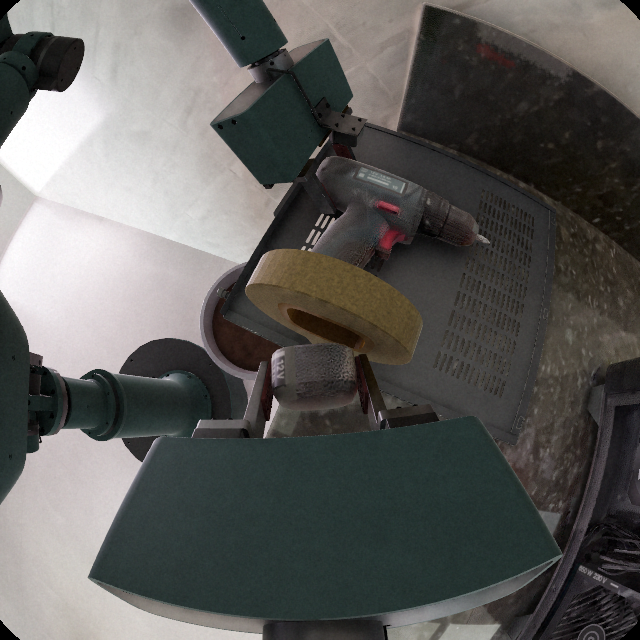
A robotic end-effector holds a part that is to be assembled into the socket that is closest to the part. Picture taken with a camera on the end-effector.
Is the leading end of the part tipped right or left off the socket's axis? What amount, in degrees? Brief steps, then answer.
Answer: Leading end at [313, 359]
30 mm back along its center line: [316, 402]
If it were straight, that would be at [295, 400]
The difference has a component of 19.9 px right
At about 1.56 px/mm, that's 19.9 / 1.56 = 12.8 mm
Its rear end leans asin(12.8 / 30) = 25° that way, so its leading end points left
Answer: Left, 25°
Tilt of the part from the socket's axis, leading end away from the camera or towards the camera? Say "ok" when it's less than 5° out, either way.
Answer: Away
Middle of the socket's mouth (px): [325, 330]
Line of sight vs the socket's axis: 78°
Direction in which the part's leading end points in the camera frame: [-0.07, -0.86, 0.50]
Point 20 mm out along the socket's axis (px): [313, 357]
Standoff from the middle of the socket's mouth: 21.4 mm
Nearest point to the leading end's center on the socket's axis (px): [312, 359]
